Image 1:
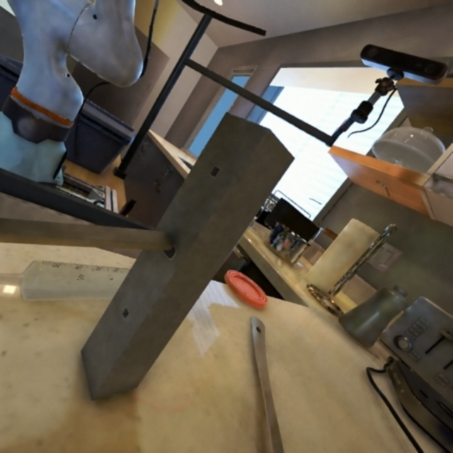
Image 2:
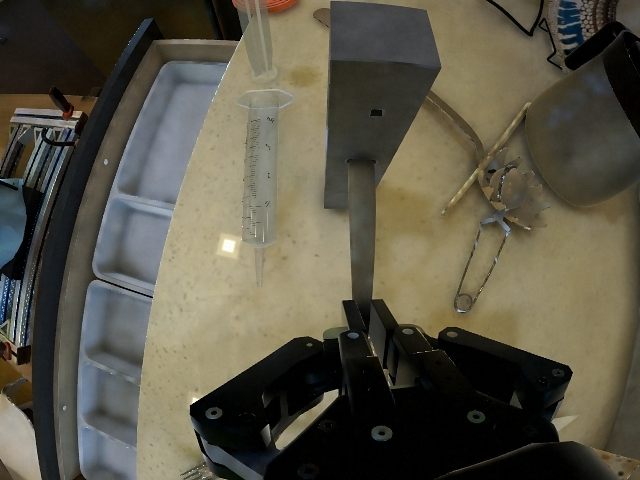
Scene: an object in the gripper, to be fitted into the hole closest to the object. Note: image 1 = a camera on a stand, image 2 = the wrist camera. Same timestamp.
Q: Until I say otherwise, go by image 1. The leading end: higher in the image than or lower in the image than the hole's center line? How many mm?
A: Higher, 4 mm
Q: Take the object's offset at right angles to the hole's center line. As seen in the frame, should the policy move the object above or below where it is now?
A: Below
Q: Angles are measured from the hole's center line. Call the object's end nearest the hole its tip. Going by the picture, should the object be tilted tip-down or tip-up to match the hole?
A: tip-down
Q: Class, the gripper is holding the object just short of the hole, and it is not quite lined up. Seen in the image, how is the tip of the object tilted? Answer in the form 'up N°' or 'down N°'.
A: up 8.8°
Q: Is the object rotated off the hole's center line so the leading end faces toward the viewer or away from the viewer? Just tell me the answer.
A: Toward
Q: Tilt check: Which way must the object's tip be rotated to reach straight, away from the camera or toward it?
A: The tip must be rotated 3.3° away from the camera.
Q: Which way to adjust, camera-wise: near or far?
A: Far.
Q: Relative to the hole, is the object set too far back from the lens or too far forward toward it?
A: Too far forward toward the lens, 1 mm.
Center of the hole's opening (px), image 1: [167, 247]
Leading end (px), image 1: [169, 240]
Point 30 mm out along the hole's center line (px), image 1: [118, 236]
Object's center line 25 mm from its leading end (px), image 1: [128, 238]
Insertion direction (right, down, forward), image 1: [0.61, 0.25, 0.75]
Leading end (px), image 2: [361, 159]
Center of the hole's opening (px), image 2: [361, 161]
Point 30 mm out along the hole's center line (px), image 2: [362, 213]
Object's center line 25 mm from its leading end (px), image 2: [362, 204]
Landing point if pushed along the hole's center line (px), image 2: [361, 158]
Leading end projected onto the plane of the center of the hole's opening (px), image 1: [170, 241]
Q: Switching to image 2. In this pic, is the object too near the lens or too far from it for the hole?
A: Too near
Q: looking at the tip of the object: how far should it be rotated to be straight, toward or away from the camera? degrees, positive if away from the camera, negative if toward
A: +9.4°
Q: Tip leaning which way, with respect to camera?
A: Toward the camera.
